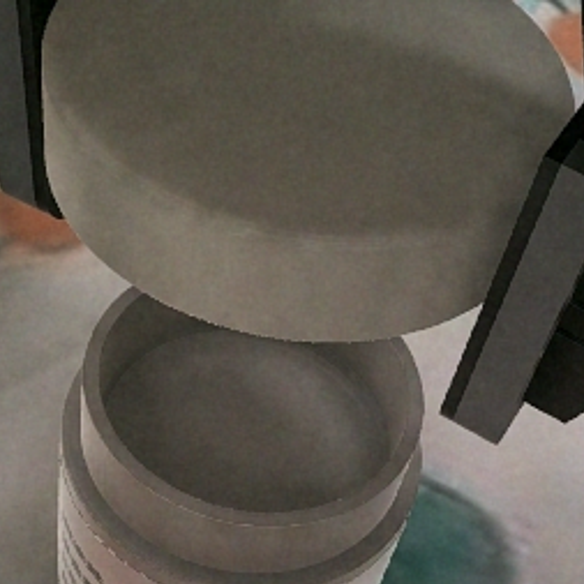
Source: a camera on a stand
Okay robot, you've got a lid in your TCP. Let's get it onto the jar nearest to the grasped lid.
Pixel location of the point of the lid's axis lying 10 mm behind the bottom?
(311, 77)
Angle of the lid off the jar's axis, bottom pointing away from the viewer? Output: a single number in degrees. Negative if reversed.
-2.4
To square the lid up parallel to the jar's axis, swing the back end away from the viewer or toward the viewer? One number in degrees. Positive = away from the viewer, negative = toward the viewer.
-2.4
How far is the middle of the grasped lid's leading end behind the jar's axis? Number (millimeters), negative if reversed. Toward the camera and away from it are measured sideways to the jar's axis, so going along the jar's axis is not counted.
0.5
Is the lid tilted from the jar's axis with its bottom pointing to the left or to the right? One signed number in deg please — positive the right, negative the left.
2.3
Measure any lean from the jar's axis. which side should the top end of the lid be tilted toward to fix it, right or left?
right
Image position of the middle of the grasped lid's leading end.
(298, 160)
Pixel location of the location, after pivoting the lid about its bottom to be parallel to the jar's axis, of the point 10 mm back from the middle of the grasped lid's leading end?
(315, 81)
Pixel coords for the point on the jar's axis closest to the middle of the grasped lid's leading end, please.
(303, 164)
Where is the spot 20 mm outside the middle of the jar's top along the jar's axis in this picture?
(280, 269)
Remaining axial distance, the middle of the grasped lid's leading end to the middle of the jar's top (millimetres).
35.5 mm
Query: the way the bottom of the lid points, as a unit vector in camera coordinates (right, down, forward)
[-0.13, 0.61, 0.78]
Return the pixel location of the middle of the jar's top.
(256, 380)
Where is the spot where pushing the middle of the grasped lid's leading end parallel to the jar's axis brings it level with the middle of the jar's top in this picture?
(253, 376)
